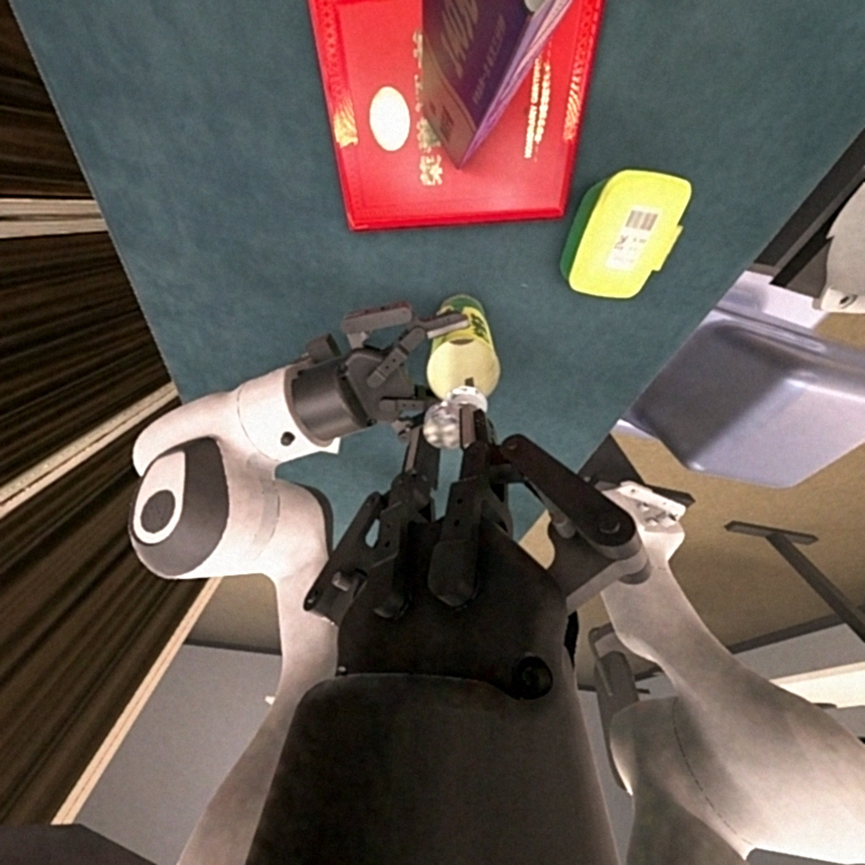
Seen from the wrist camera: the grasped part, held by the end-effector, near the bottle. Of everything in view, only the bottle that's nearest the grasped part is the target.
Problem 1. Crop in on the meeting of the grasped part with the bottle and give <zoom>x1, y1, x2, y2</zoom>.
<zoom>390, 330, 520, 460</zoom>
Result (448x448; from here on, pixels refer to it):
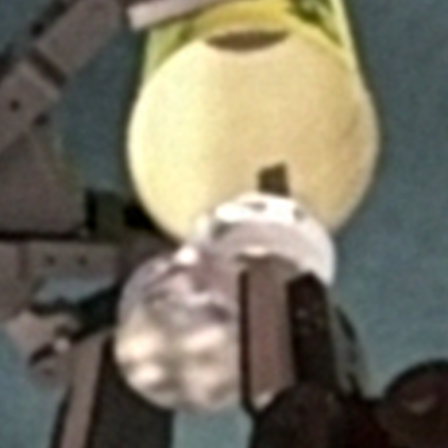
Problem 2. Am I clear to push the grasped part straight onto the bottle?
Not yet. Swing the grasped part's tail end 2.0° right, pivoting on its leading end. Move the grasped part 12 mm right and 7 mm away from the camera. Then guide it straight on.
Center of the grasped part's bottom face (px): x=195, y=314
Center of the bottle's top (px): x=257, y=297
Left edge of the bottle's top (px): x=194, y=299
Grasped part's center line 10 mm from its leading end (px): x=193, y=348
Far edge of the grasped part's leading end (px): x=198, y=373
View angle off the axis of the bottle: 36.0°
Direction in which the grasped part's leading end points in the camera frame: [0.09, -0.62, 0.78]
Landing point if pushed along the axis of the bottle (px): x=196, y=271
